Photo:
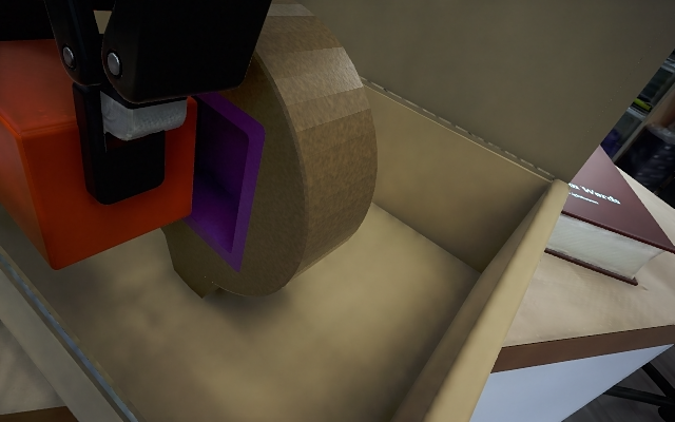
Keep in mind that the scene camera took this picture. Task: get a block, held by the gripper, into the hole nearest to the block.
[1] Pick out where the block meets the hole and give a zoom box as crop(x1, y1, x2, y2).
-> crop(10, 0, 370, 360)
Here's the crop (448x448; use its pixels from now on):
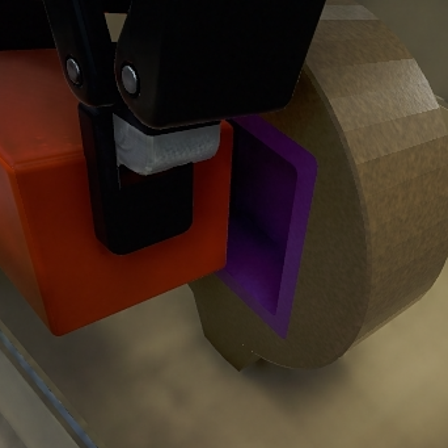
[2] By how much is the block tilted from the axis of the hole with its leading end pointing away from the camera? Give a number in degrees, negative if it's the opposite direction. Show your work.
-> Leading end at (181, 161)
30 mm back along its center line: (78, 186)
If it were straight, that would be at (78, 185)
The difference has a component of 0.3 px further from the camera
At about 1.19 px/mm, that's 0.3 / 1.19 = 0.3 mm
Its tail end leans asin(0.3 / 30) = 1° that way, so its leading end points nearer to the camera
Answer: -1
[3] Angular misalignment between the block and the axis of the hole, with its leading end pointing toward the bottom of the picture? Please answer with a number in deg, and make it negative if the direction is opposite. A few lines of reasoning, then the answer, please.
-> Leading end at (181, 161)
30 mm back along its center line: (78, 186)
If it were straight, that would be at (78, 185)
The difference has a component of 0.8 px toward the bottom of the picture
At about 3.92 px/mm, that's 0.8 / 3.92 = 0.2 mm
Its tail end leans asin(0.2 / 30) = 0° that way
Answer: 0
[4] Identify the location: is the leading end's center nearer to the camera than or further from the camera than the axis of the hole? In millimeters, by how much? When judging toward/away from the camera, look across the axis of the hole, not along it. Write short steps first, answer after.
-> Leading end at (181, 161), hole at (227, 203)
Gap along the axis ≈ 1.3 mm
Pushed straight in, it lands at (185, 160)
Its miss has a component of 24.3 px further from the camera
Scale that way ≈ 1.58 px/mm
Offset = 24.3 / 1.58 = 15.4 mm
Answer: Further, 15.4 mm
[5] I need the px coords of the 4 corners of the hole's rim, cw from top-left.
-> (172, 74), (298, 169), (275, 318), (177, 226)
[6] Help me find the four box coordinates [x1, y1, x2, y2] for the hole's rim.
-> [172, 74, 298, 318]
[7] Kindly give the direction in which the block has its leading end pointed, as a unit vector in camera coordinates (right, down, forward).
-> [0.61, -0.37, 0.70]
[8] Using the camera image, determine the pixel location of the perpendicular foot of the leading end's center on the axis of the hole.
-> (223, 204)
